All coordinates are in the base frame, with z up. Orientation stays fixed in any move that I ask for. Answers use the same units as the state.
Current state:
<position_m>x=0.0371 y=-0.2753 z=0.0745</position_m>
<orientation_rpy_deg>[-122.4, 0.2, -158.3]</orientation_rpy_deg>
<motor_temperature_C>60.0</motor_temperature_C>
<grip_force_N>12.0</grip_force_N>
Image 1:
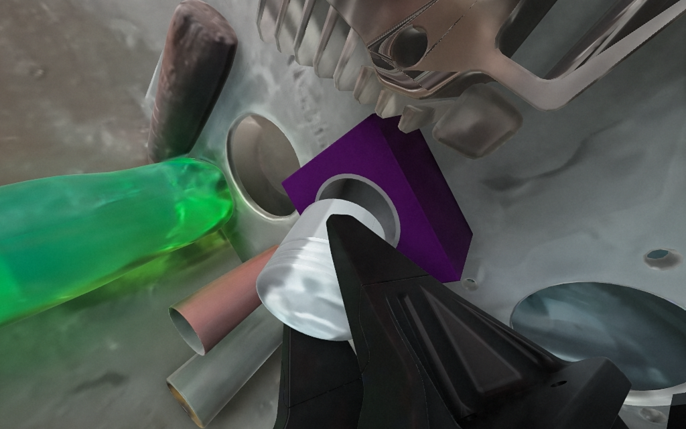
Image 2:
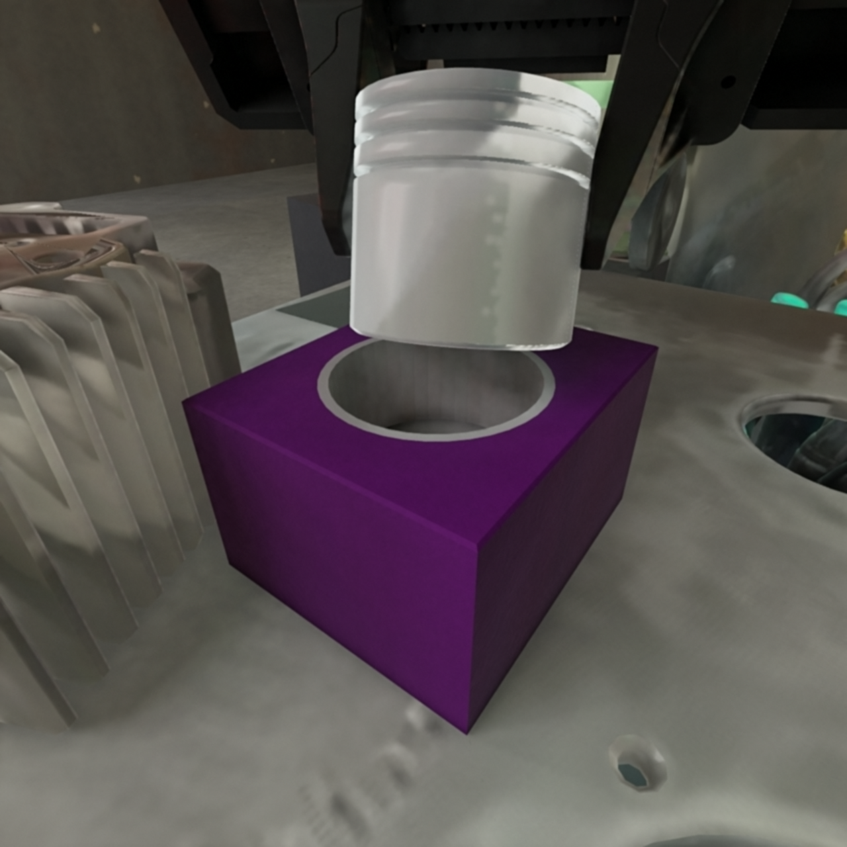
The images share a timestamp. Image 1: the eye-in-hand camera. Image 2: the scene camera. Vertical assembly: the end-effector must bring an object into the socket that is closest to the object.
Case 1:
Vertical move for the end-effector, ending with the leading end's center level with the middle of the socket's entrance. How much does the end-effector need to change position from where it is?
x=0.0000 y=0.0000 z=-0.0090
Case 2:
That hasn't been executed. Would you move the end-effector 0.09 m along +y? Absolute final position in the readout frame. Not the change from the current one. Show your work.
Now at x=0.0371 y=-0.2753 z=0.0745
Move by x=0.0000 y=0.0900 z=0.0000
x: 0.0371 + 0.0000 = 0.0371
y: -0.2753 + 0.0900 = -0.1853
z: 0.0745 + 0.0000 = 0.0745
Final answer: x=0.0371 y=-0.1853 z=0.0745
